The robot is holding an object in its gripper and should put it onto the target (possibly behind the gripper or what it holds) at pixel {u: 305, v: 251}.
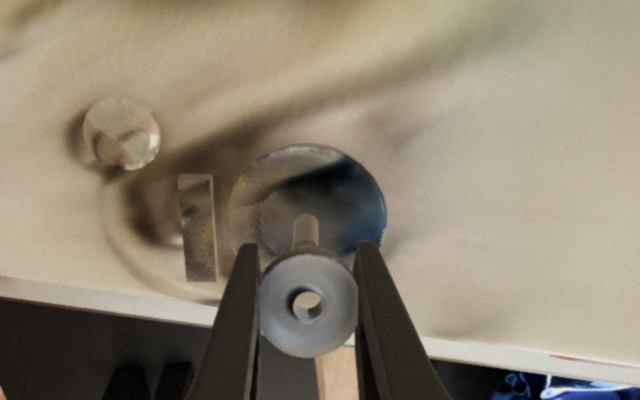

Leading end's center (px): (307, 294)
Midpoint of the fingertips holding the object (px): (307, 255)
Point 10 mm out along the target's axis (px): (304, 276)
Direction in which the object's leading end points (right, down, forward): [-0.06, -0.13, 0.99]
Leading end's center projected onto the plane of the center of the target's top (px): (307, 283)
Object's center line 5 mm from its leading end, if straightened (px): (306, 308)
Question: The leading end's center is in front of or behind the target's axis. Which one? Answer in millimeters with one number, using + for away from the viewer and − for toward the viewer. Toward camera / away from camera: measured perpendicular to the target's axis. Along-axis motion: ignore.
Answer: 8
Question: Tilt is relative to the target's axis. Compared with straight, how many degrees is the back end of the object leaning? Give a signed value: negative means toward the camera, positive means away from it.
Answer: -18°
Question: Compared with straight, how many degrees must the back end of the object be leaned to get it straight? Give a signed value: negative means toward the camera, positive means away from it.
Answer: +18°
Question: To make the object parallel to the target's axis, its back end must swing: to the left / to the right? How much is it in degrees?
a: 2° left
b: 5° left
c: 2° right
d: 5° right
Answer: a
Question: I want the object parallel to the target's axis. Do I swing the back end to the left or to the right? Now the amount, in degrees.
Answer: Left, 2°
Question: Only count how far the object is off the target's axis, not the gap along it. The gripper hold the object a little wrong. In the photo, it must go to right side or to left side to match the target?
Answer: Left side
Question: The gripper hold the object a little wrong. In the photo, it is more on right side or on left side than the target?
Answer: Right side
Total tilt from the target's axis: 18°
